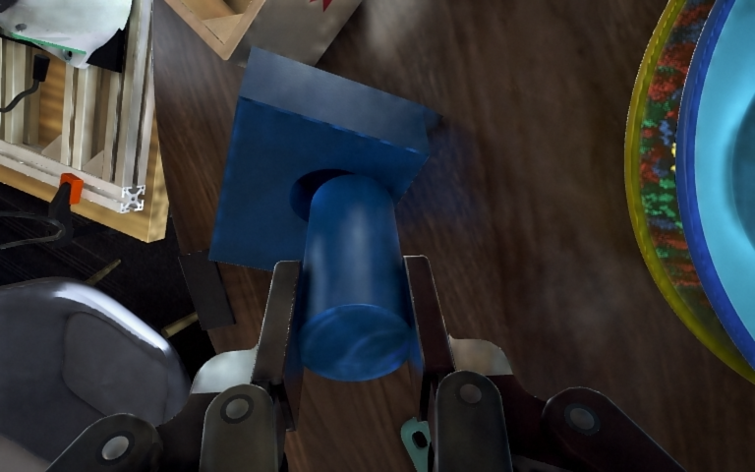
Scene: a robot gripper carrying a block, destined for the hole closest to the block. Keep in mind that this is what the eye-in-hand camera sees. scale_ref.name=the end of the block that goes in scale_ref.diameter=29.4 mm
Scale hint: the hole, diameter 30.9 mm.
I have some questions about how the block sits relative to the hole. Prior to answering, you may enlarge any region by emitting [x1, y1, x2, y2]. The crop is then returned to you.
[190, 10, 580, 400]
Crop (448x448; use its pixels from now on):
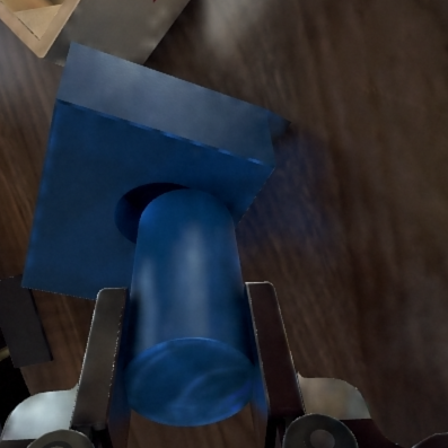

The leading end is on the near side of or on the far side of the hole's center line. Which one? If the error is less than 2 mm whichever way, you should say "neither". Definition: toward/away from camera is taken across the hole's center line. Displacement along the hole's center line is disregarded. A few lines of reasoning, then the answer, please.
Leading end at [186, 230], hole at [164, 219]
Gap along the axis ≈ 4.1 mm
Pushed straight in, it lands at [186, 220]
Its miss has a component of 0.7 px to the far side
Scale that way ≈ 2.19 px/mm
Offset = 0.7 / 2.19 = 0.3 mm
Answer: neither

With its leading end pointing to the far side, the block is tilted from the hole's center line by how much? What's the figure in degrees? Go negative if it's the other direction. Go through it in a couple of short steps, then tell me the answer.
If it were straight, the block would be seen about 48° from end-on
It's seen about 34° from end-on
Its back end leans 48 - 34 = 14° to the near side, so its leading end points to the far side
Answer: 14
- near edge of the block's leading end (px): [187, 188]
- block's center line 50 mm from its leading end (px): [189, 352]
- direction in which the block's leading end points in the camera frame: [-0.06, -0.61, 0.79]
